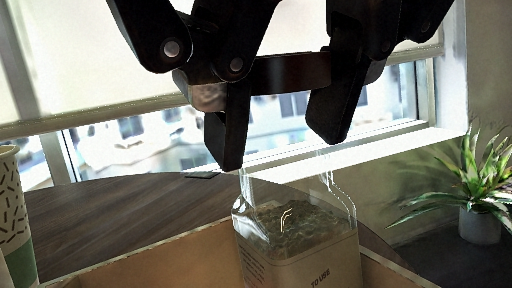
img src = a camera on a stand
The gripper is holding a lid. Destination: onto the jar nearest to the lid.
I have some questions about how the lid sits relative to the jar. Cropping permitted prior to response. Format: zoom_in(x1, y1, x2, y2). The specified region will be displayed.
zoom_in(180, 30, 410, 260)
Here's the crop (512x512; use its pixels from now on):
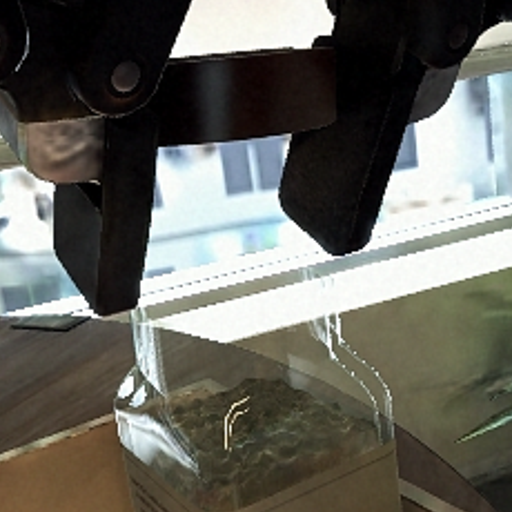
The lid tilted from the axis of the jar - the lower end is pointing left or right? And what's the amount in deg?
left, 4°
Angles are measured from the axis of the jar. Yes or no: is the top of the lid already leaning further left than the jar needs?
no
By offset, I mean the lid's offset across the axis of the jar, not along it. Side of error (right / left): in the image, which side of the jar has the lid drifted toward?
Right
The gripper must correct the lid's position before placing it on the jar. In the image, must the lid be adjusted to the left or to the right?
To the left
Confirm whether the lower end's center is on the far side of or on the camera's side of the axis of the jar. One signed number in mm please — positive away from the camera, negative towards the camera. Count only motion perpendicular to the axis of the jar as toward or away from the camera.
0.2
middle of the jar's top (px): (229,292)
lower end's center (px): (210,129)
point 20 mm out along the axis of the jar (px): (214,186)
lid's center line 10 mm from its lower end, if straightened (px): (202,72)
